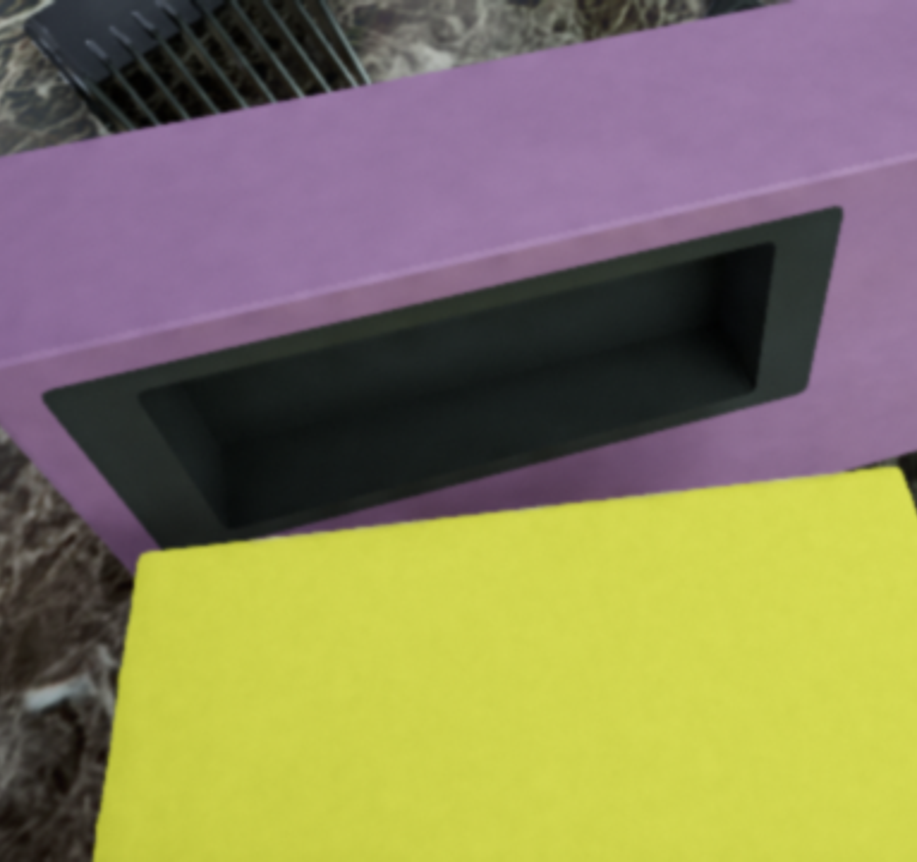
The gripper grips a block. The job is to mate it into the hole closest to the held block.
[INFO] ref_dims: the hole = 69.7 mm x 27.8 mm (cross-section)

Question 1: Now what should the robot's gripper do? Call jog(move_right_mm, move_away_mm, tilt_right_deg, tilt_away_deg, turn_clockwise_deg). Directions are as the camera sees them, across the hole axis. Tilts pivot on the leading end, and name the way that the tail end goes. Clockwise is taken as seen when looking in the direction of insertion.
jog(0.1, 3.1, 8, 1, -3)
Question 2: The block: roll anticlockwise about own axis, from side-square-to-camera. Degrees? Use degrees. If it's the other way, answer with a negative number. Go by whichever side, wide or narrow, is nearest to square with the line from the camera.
-1
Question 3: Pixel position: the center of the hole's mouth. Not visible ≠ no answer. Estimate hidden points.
(488, 392)
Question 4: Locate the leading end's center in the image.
(541, 574)
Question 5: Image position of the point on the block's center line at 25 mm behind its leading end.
(572, 830)
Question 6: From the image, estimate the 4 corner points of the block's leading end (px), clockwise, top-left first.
(133, 546), (903, 459), (844, 594), (223, 674)
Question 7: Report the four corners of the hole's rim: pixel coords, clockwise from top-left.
(132, 392), (776, 240), (755, 392), (226, 531)
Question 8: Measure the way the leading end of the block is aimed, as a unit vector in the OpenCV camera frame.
[-0.16, -0.79, 0.59]
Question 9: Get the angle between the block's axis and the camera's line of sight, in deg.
61°
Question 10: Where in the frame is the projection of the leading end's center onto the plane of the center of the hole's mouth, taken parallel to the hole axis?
(483, 376)
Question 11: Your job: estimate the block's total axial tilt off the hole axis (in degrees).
8°
